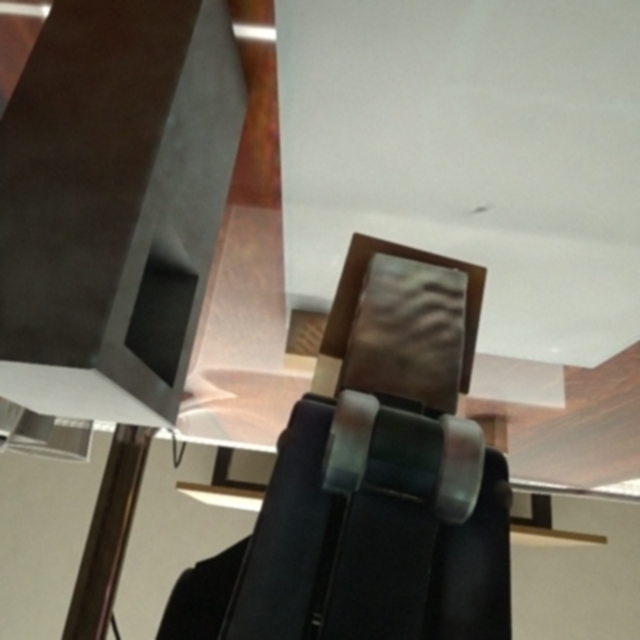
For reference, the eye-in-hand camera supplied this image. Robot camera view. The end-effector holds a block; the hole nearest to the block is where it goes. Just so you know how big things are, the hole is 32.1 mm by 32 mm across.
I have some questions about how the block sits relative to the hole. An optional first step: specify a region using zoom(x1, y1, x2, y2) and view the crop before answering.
zoom(90, 100, 450, 460)
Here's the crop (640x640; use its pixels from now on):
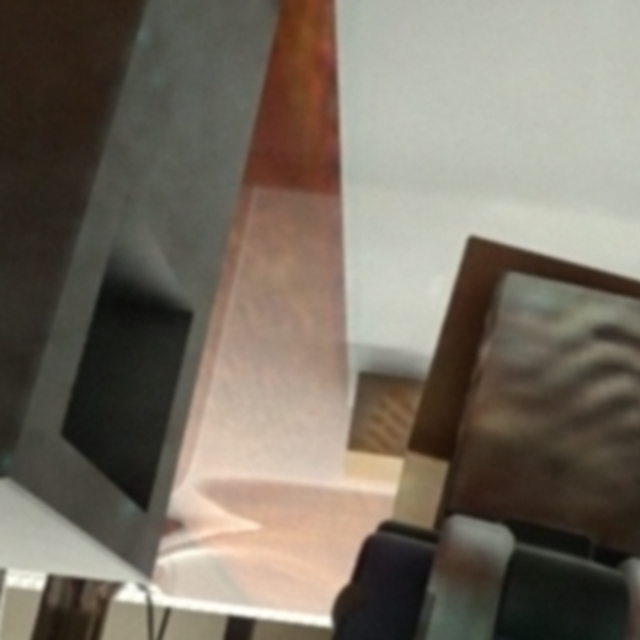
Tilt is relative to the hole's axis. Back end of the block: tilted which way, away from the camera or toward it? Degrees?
Away from the camera, 3°
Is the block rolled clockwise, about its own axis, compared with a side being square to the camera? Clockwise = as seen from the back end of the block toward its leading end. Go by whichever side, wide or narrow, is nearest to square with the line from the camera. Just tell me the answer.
yes
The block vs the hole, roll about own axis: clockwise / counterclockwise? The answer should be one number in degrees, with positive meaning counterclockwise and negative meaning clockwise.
-4
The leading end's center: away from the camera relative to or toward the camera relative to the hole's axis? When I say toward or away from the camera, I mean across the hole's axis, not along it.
away
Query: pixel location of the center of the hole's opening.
(137, 362)
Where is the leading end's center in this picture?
(426, 390)
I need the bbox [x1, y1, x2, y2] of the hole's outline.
[59, 189, 194, 514]
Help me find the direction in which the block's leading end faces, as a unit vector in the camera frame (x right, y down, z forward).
[-0.96, -0.27, 0.04]
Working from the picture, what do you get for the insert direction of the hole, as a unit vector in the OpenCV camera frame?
[-0.99, -0.09, 0.10]
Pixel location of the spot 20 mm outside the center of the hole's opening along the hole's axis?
(287, 376)
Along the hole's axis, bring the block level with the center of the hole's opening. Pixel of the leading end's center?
(142, 364)
